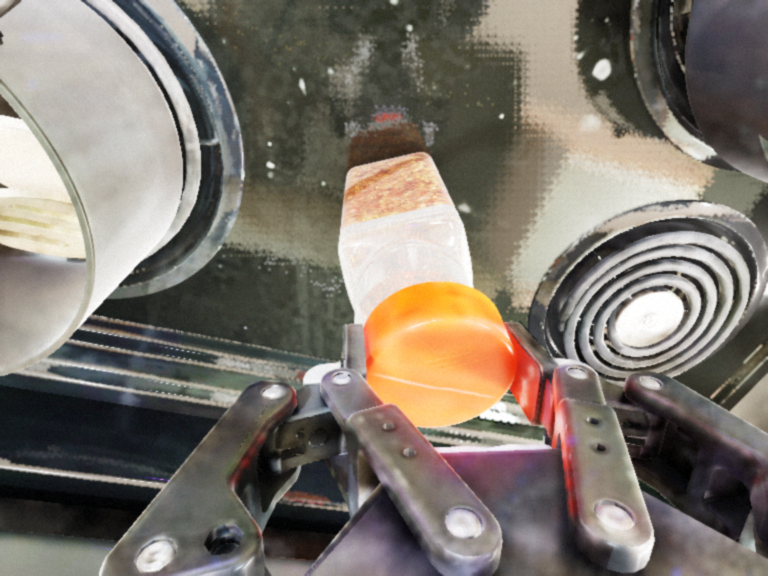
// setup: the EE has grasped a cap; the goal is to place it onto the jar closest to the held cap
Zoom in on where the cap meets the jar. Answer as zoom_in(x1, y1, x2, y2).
zoom_in(300, 190, 550, 440)
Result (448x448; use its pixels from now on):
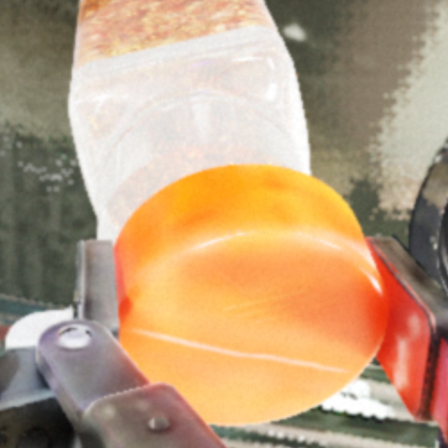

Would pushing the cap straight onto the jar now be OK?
No. Swing the cap's back end 4 degrees toward the camera, pivoting on its leading end. Shift the cap 4.7 mm left and 3.1 mm toward the camera. Then push it straight on.
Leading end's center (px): x=235, y=266
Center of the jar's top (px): x=208, y=242
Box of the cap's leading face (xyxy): [109, 162, 361, 352]
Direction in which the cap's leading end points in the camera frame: [-0.07, -0.58, 0.81]
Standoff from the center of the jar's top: 6.1 mm
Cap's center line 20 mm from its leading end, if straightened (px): x=248, y=329
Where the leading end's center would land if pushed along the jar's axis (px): x=231, y=249
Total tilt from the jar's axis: 4 degrees
